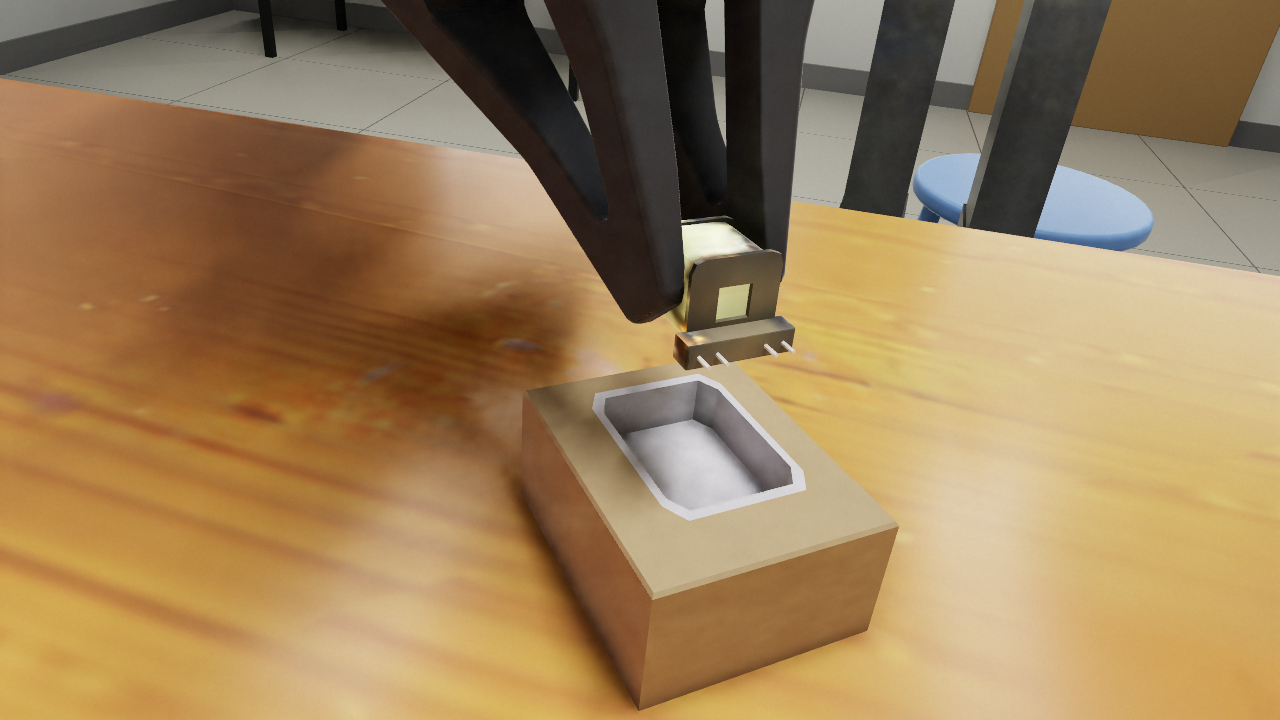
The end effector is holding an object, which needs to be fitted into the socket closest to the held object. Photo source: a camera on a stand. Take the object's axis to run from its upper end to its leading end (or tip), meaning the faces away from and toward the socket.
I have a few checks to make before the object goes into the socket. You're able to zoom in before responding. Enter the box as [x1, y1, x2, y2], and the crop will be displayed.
[430, 160, 990, 720]
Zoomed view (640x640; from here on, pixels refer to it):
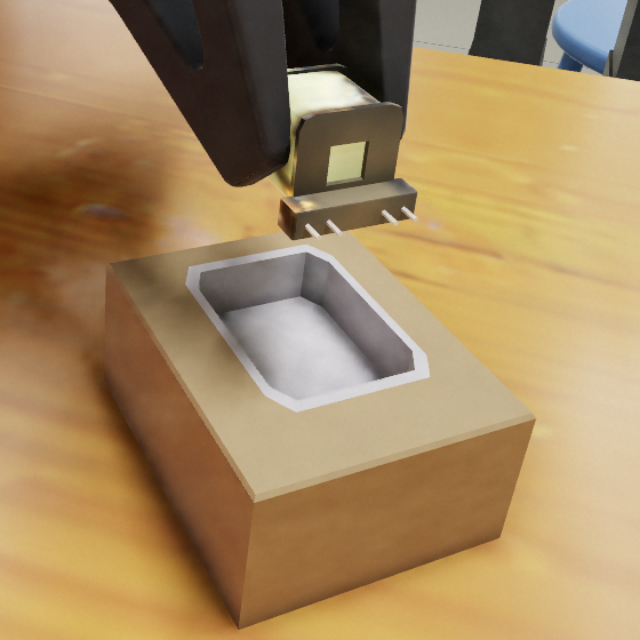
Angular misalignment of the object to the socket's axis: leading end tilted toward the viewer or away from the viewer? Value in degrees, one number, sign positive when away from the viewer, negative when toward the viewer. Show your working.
Leading end at [315, 191]
10 mm back along its center line: [323, 120]
If it were straight, that would be at [324, 120]
The difference has a component of 0.4 px away from the viewer
At about 3.46 px/mm, that's 0.4 / 3.46 = 0.1 mm
Its upper end leans asin(0.1 / 10) = 1° that way, so its leading end points toward the viewer
Answer: -1
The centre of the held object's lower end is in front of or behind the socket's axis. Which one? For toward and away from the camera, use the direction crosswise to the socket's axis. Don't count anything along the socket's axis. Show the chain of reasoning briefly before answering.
Leading end at [315, 191], socket at [301, 318]
Gap along the axis ≈ 22.7 mm
Pushed straight in, it lands at [295, 334]
Its miss has a component of 16.4 px toward the viewer
Scale that way ≈ 4.24 px/mm
Offset = 16.4 / 4.24 = 3.9 mm
Answer: in front
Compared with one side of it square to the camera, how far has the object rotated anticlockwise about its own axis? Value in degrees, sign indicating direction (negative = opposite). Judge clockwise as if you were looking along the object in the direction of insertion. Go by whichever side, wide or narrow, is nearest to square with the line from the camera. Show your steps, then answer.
Across its leading end, its midline runs from [254, 202] to [372, 182]
Square to the camera, that would run from [248, 184] to [382, 199]
So it's rolled about 31° anticlockwise
Answer: 31
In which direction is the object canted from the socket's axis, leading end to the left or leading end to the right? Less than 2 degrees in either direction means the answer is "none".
none
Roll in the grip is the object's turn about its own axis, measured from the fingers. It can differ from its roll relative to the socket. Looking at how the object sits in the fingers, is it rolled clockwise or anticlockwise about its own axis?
clockwise
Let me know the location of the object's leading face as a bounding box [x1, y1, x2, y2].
[213, 141, 427, 254]
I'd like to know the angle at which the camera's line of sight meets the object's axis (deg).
62 degrees
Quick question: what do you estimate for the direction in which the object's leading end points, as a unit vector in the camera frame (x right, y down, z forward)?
[-0.07, 0.86, 0.51]
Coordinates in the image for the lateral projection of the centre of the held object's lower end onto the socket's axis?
[321, 178]
